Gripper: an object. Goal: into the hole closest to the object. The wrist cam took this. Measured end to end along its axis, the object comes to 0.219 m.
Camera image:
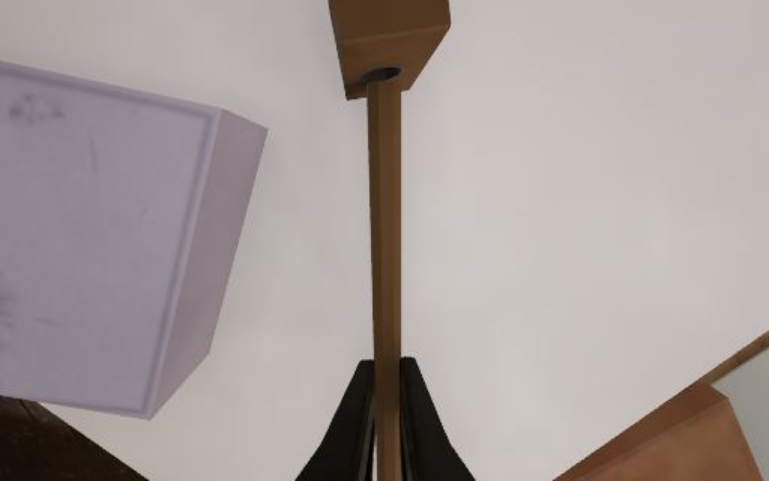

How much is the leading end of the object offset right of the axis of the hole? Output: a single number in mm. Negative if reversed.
0.3

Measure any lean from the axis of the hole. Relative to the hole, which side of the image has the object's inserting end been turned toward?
Right

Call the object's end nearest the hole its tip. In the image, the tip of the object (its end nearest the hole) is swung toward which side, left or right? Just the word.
right
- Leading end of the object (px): (383,85)
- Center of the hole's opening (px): (380,75)
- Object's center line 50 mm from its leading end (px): (386,272)
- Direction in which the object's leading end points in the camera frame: [-0.01, -0.97, -0.24]
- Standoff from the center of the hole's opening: 2.0 mm
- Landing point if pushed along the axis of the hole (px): (382,76)
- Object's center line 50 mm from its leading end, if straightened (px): (413,270)
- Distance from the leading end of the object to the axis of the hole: 1.7 mm
